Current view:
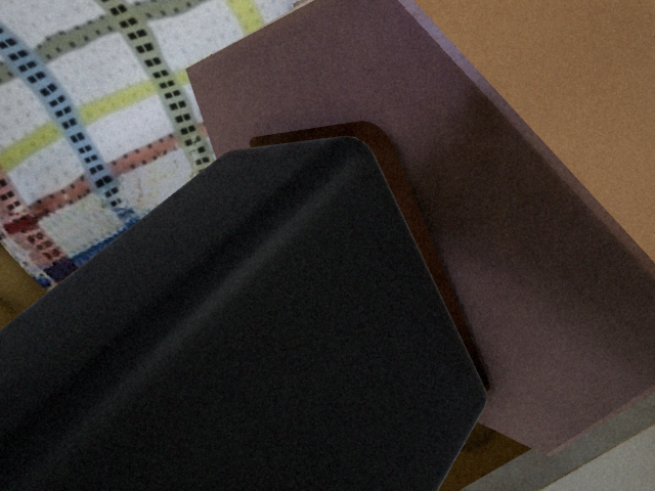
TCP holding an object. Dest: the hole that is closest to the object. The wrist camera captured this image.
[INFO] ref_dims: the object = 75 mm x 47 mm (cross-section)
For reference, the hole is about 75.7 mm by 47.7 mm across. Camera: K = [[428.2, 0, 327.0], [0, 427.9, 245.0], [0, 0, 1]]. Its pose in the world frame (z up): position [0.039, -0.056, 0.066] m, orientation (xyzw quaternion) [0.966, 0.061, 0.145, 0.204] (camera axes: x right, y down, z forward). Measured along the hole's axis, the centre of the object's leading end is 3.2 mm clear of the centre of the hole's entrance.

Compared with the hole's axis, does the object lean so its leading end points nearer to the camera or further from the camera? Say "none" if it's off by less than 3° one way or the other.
none

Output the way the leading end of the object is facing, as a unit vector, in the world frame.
[0.68, 0.55, -0.49]

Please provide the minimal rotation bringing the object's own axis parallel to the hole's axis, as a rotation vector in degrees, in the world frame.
[0, -2, -2]

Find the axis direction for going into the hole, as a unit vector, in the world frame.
[0.71, 0.52, -0.47]

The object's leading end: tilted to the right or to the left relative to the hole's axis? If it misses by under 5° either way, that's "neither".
neither

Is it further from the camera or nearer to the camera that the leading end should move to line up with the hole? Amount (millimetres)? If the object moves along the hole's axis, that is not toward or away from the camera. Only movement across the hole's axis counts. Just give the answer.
4 mm further

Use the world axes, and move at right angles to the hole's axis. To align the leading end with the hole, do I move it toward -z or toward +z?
-z

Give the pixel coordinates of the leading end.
[365, 271]

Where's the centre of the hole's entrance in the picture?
[368, 267]

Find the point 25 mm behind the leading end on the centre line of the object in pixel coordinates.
[297, 351]

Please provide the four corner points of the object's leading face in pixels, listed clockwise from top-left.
[236, 147], [370, 129], [492, 392], [363, 341]

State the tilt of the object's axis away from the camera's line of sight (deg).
64

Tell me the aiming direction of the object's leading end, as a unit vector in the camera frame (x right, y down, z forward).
[0.62, -0.66, 0.43]

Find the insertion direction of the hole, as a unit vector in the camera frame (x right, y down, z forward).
[0.65, -0.62, 0.43]

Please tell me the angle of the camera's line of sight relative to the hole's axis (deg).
63

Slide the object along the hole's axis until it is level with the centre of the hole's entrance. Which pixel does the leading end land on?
[373, 262]

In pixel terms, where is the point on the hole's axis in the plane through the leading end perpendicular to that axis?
[360, 275]
